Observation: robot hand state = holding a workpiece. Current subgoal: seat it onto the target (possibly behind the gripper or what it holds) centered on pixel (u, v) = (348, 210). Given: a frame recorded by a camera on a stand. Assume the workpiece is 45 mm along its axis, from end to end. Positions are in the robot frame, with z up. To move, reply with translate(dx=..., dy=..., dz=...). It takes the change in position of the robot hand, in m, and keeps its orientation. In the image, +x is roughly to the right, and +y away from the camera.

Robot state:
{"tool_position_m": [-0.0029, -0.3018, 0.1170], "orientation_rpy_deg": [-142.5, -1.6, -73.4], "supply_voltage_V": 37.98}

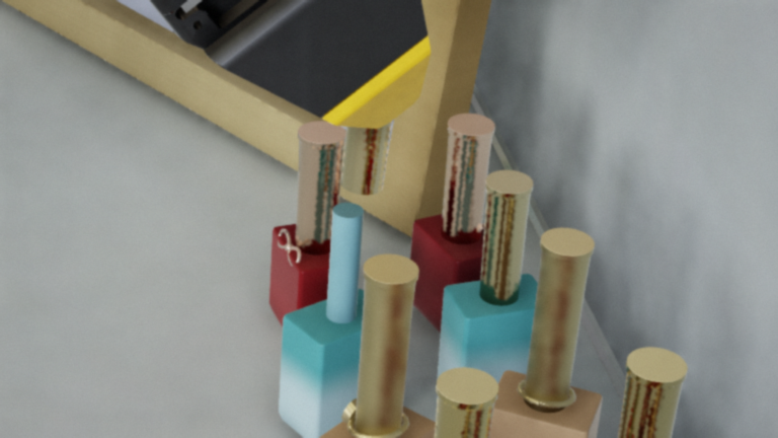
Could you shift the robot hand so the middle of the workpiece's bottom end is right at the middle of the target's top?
translate(dx=-0.0033, dy=0.0030, dz=-0.0105)
